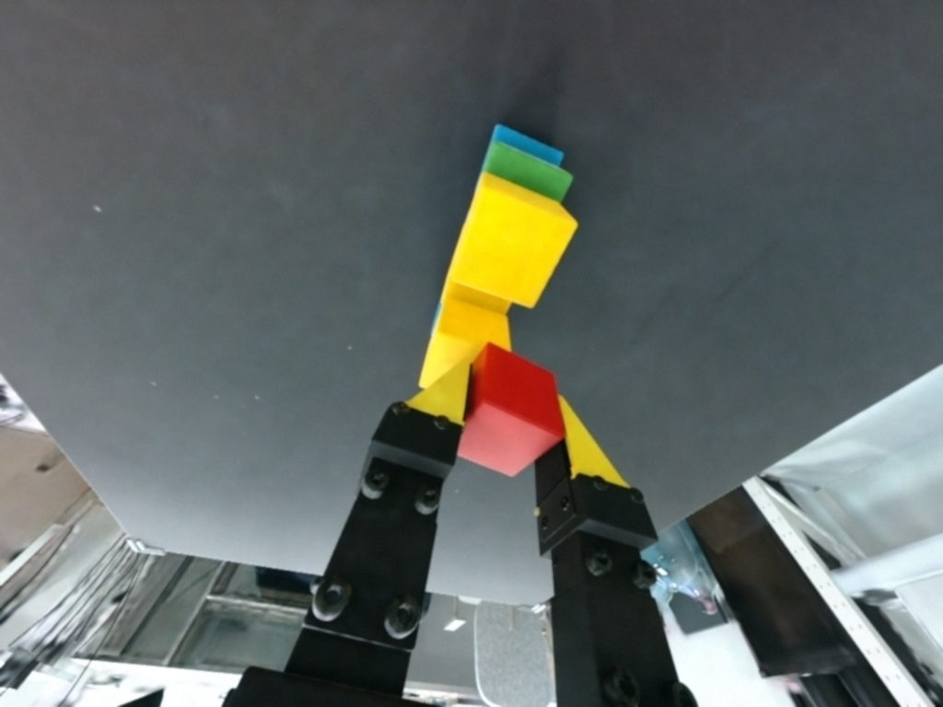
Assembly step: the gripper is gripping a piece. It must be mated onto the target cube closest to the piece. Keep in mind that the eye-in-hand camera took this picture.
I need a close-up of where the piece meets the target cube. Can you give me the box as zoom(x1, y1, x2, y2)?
zoom(300, 230, 580, 510)
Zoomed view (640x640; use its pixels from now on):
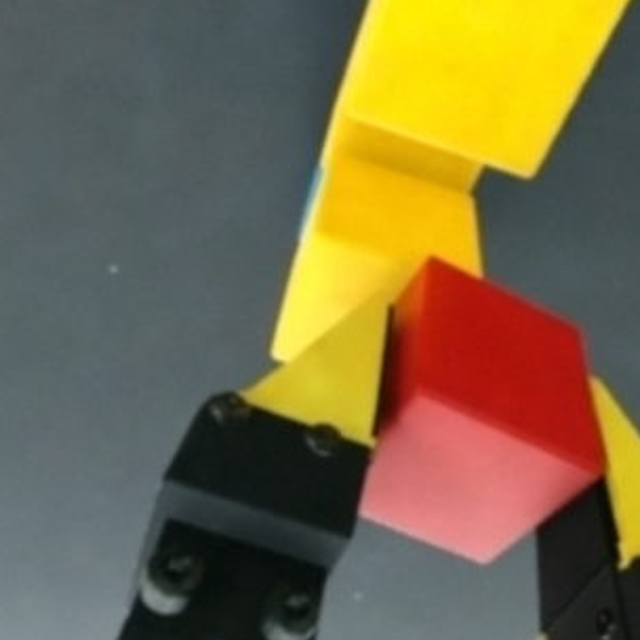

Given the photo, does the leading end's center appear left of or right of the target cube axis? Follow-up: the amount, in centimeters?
Right, 1.55 cm

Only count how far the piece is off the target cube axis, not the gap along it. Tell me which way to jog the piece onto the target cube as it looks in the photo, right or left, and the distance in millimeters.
Left, 15.5 millimeters

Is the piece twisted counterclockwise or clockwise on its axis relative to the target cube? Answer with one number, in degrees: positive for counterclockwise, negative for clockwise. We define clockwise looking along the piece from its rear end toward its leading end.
-10

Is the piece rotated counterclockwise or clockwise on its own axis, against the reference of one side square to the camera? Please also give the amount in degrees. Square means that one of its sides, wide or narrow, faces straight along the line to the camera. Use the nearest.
Clockwise, 31°

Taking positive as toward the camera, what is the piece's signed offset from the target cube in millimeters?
-3.3 mm

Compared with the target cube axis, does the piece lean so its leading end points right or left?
Right
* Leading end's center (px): (460, 345)
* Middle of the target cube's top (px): (372, 323)
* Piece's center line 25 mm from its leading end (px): (457, 461)
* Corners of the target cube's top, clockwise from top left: (312, 230), (486, 283), (422, 401), (269, 359)
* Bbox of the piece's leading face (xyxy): [346, 249, 583, 423]
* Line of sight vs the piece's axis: 43°
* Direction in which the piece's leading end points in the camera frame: [0.09, -0.62, 0.78]
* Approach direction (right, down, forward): [0.03, -0.60, 0.80]
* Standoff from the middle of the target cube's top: 0.17 cm
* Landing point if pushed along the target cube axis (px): (459, 338)
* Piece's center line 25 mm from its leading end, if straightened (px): (467, 458)
